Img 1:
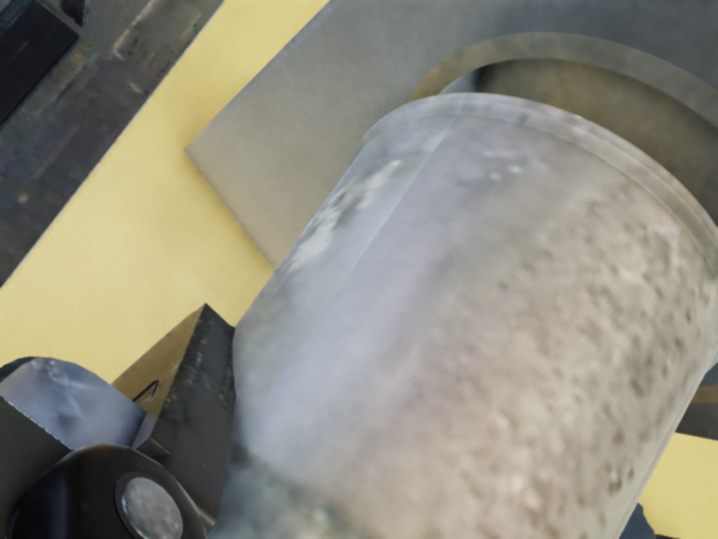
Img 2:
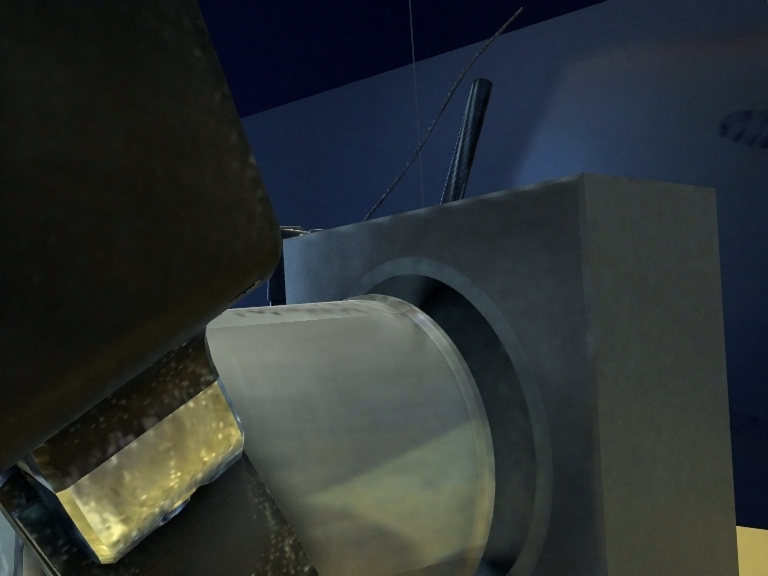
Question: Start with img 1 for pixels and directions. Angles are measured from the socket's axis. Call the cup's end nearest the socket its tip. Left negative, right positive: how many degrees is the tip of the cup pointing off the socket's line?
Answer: -8°
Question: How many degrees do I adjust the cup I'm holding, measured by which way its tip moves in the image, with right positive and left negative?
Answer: 8°
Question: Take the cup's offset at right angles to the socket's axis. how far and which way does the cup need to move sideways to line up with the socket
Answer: 4.3 mm right
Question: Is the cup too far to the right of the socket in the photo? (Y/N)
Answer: N
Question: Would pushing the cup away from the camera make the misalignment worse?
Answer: Yes
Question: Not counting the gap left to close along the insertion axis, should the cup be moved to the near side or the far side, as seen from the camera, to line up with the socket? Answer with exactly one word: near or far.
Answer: near
